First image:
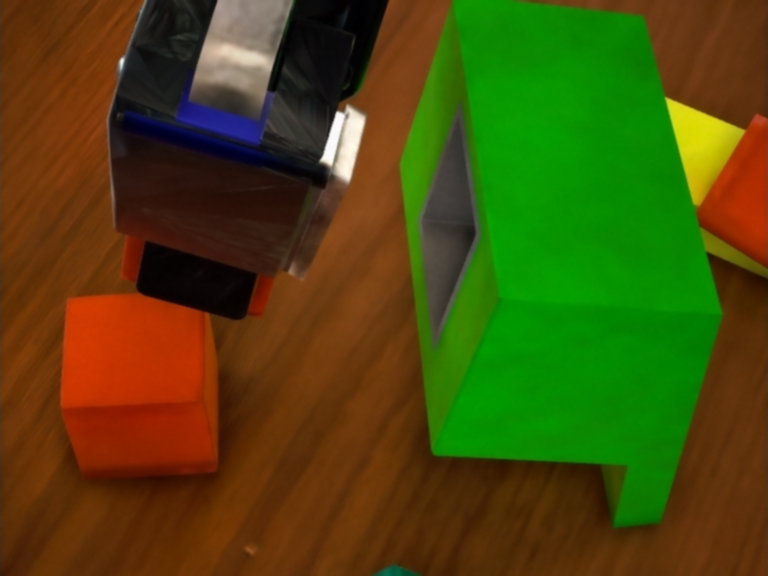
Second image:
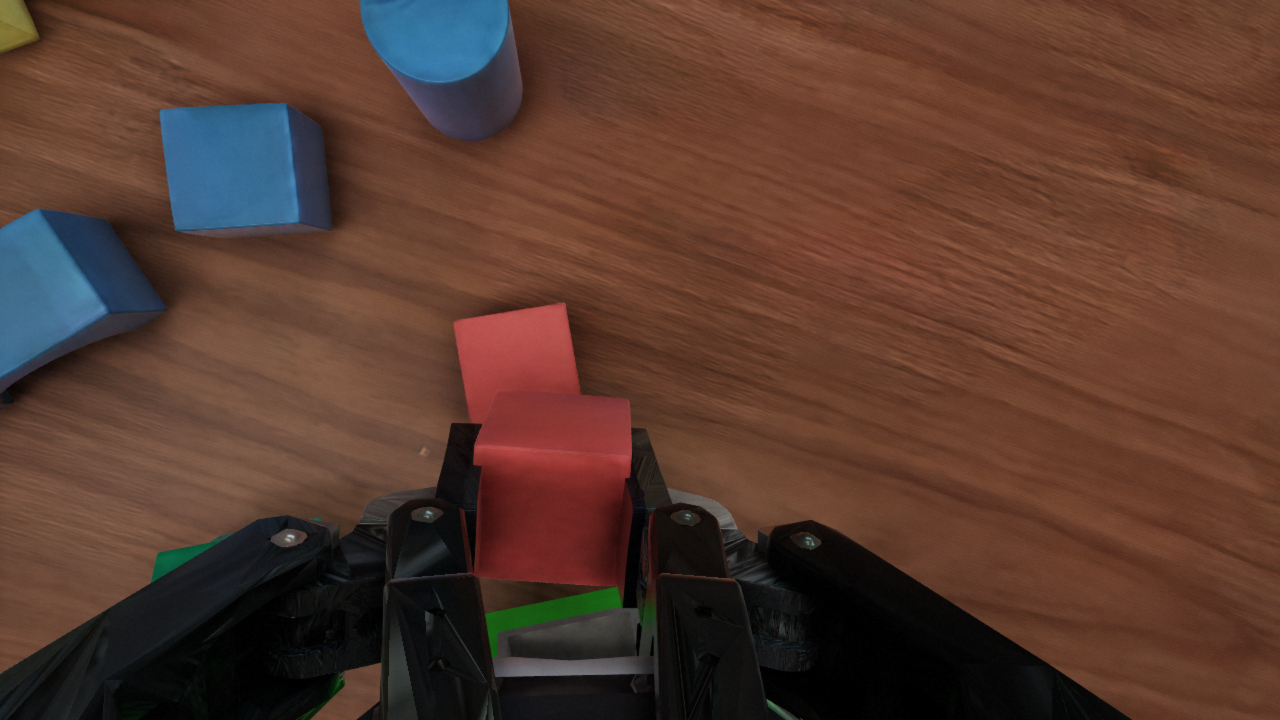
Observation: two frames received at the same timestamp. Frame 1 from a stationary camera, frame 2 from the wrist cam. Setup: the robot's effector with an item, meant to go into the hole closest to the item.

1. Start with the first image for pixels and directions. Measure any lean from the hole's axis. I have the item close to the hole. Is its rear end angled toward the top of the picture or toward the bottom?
Top

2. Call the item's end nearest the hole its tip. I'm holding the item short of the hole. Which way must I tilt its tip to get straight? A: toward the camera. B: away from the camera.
B

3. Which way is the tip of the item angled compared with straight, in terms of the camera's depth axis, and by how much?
Toward the camera, 7°

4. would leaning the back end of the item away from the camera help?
no

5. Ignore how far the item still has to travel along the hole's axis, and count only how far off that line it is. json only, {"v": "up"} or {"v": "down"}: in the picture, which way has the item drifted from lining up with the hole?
{"v": "down"}

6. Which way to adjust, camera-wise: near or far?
Near.

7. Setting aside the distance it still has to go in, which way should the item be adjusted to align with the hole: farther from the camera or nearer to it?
Nearer
